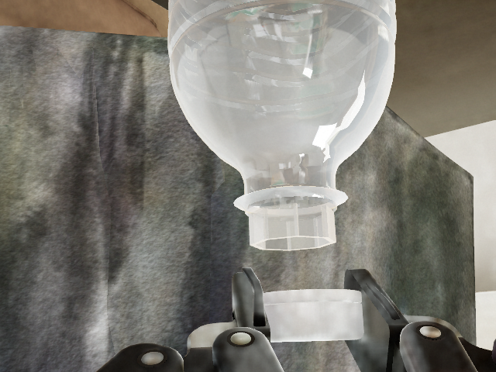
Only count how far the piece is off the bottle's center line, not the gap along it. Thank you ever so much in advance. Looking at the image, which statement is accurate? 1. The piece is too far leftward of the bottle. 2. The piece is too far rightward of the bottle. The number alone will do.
2

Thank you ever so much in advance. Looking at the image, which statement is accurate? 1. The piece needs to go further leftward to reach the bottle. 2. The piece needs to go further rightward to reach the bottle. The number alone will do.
1

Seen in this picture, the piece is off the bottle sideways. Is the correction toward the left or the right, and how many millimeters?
Toward the left, 3 mm

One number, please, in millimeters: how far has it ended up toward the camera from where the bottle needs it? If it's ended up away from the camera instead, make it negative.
-4 mm

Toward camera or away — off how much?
4 mm away from the camera.
